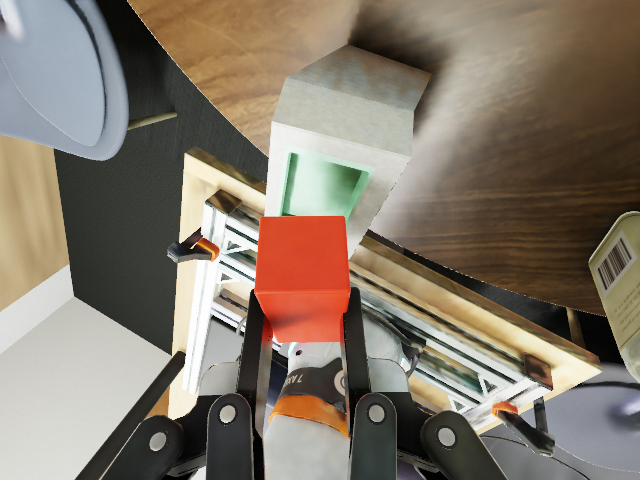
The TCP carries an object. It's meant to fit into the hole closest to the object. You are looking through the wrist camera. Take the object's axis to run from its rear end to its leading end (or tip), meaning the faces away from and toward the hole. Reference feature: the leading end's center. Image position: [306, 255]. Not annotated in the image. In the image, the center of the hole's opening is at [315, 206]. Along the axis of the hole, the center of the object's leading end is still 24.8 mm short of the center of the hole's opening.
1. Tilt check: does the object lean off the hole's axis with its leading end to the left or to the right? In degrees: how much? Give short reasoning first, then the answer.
Leading end at [306, 255]
20 mm back along its center line: [306, 301]
If it were straight, that would be at [297, 301]
The difference has a component of 8.7 px to the right
At about 2.6 px/mm, that's 8.7 / 2.6 = 3.3 mm
Its rear end leans asin(3.3 / 20) = 9° that way, so its leading end points to the left
So: 9 degrees left

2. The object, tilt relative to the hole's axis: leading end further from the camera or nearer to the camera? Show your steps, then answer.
Leading end at [306, 255]
20 mm back along its center line: [306, 301]
If it were straight, that would be at [297, 301]
The difference has a component of 0.6 px nearer to the camera
At about 0.85 px/mm, that's 0.6 / 0.85 = 0.7 mm
Its rear end leans asin(0.7 / 20) = 2° that way, so its leading end points further from the camera
So: further

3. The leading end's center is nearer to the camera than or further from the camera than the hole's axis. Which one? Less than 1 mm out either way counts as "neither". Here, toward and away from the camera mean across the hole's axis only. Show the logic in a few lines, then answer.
Leading end at [306, 255], hole at [315, 206]
Gap along the axis ≈ 24.8 mm
Pushed straight in, it lands at [316, 206]
Its miss has a component of 0.2 px nearer to the camera
Scale that way ≈ 1.27 px/mm
Offset = 0.2 / 1.27 = 0.2 mm
So: neither

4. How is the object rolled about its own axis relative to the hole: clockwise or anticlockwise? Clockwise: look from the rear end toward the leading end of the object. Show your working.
Across its leading end, its midline runs from [270, 255] to [341, 254]
Matched to the hole, that would run from [270, 252] to [341, 258]
So it's rolled about 11° anticlockwise
So: anticlockwise

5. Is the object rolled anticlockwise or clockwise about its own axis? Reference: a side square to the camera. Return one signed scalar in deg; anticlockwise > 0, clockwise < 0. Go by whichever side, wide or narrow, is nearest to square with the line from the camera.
3

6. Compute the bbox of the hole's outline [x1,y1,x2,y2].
[276, 151, 370, 245]

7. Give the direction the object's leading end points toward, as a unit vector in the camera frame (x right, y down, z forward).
[-0.01, -0.86, 0.51]

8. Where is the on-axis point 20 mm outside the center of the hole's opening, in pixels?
[308, 245]

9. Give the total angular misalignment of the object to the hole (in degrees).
10
